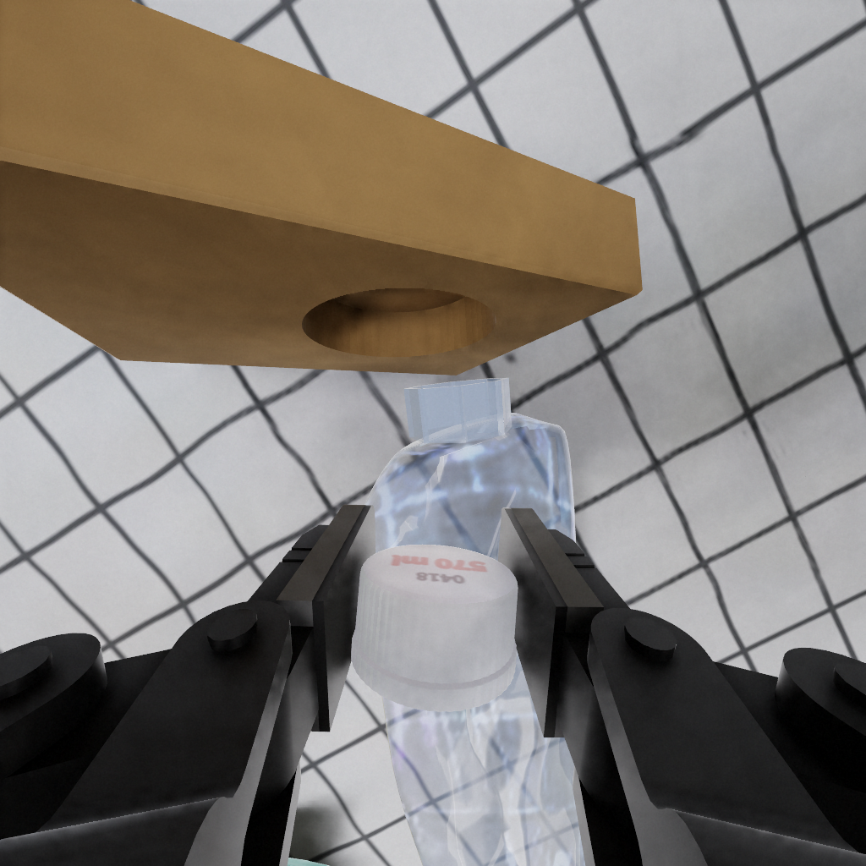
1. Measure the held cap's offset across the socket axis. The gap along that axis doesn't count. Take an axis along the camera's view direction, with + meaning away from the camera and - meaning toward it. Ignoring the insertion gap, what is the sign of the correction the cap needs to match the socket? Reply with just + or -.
-

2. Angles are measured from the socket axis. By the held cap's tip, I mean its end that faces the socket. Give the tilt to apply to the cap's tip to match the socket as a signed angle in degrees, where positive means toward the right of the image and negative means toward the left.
-8°

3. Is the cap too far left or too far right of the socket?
right

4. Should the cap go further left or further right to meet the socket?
left
